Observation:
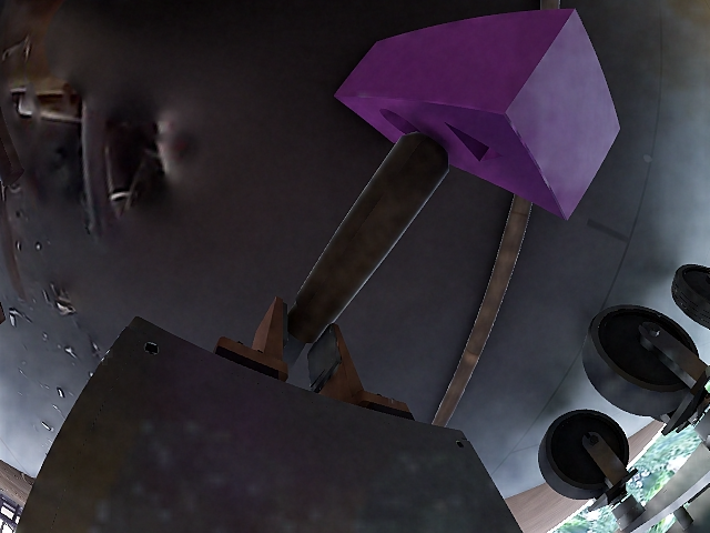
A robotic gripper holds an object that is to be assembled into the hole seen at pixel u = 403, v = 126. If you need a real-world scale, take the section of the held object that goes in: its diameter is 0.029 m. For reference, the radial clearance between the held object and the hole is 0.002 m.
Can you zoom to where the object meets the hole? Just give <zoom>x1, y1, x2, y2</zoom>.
<zoom>270, 80, 530, 340</zoom>
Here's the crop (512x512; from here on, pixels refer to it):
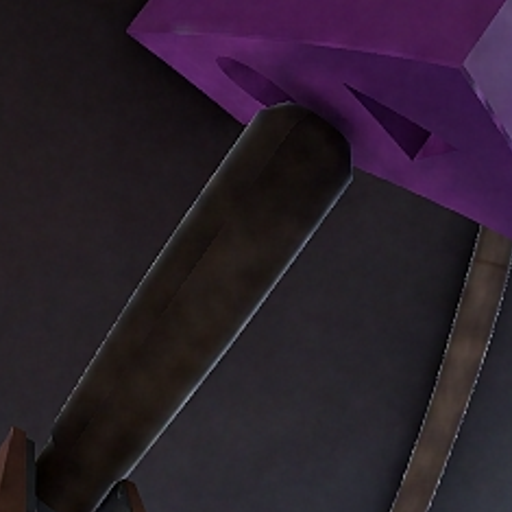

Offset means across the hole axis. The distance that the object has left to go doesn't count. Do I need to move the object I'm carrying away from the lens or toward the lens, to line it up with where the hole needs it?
I need to move it away from the lens.

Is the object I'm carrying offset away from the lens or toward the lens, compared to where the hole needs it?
It's offset toward the lens.

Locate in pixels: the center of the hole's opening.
(262, 91)

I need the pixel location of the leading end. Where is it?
(318, 126)

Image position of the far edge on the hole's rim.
(258, 101)

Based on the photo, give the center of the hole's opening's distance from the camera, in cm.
17.8 cm

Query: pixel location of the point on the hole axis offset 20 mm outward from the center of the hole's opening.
(222, 146)

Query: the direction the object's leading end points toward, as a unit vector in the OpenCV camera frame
[0.56, -0.79, -0.24]

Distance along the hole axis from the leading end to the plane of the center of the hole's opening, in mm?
3.7 mm

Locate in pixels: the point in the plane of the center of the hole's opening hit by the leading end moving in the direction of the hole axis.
(326, 114)
